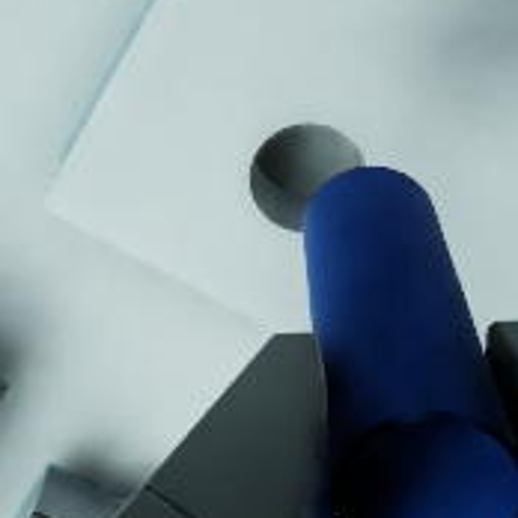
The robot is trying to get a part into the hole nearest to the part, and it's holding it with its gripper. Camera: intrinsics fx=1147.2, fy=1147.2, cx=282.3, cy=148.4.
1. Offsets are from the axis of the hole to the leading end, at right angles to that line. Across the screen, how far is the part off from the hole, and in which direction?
7 mm to the right

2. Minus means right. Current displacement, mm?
-7 mm

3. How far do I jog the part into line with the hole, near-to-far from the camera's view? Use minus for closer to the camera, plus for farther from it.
+4 mm

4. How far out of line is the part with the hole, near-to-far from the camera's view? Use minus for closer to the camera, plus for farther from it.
-4 mm

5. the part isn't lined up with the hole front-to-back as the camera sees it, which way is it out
forward, toward the camera
